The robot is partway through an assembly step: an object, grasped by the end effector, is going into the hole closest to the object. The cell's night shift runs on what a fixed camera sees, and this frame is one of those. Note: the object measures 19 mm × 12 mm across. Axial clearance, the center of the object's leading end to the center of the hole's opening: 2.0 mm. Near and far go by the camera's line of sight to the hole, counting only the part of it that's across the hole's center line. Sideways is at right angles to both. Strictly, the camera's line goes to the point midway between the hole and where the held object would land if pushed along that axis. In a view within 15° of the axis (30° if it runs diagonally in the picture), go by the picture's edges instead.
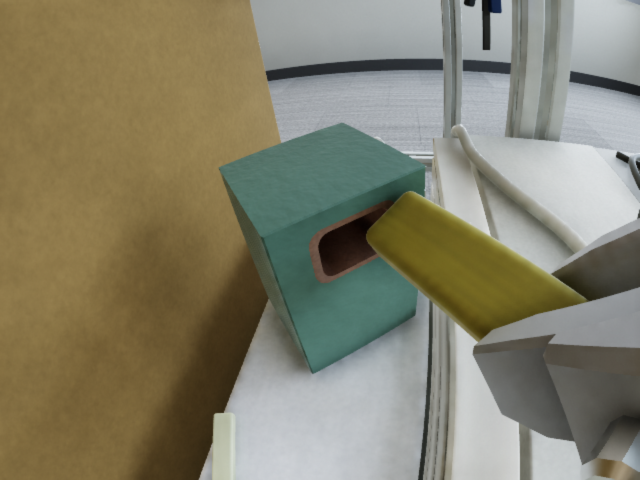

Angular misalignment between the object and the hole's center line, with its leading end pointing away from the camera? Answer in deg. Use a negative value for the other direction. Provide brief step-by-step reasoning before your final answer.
If it were straight, the object would be seen about 51° from end-on
It's seen about 47° from end-on
Its back end leans 51 - 47 = 4° towards the camera, so its leading end points away from the camera
=> 4

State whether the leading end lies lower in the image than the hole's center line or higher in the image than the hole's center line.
Higher

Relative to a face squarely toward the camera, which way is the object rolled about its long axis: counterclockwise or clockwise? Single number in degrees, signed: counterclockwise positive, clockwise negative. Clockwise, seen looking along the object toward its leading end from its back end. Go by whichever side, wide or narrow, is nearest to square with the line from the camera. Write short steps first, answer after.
Across its leading end, its midline runs from (369, 244) to (413, 198)
Square to the camera, that would run from (373, 247) to (409, 194)
So it's rolled about 15° clockwise
=> -15

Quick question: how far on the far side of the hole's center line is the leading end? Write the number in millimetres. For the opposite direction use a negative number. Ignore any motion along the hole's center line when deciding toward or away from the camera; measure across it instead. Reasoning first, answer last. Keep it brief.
Leading end at (391, 221), hole at (356, 242)
Gap along the axis ≈ 2.0 mm
Pushed straight in, it lands at (387, 217)
Its miss has a component of 6.6 px away from the camera
Scale that way ≈ 2.32 px/mm
Offset = 6.6 / 2.32 = 2.8 mm
=> 2.8

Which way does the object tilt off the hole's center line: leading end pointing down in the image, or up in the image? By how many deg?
Down, 3°

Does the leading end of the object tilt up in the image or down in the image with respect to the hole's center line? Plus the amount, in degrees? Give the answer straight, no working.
Down, 3°

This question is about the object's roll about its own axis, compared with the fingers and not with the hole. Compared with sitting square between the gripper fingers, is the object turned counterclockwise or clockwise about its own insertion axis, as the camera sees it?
Counterclockwise

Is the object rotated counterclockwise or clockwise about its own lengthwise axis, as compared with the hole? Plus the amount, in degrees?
Counterclockwise, 25°
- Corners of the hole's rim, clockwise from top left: (315, 237), (389, 204), (390, 246), (325, 280)
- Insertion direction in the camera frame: [-0.46, -0.52, 0.72]
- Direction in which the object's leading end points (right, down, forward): [-0.45, -0.46, 0.77]
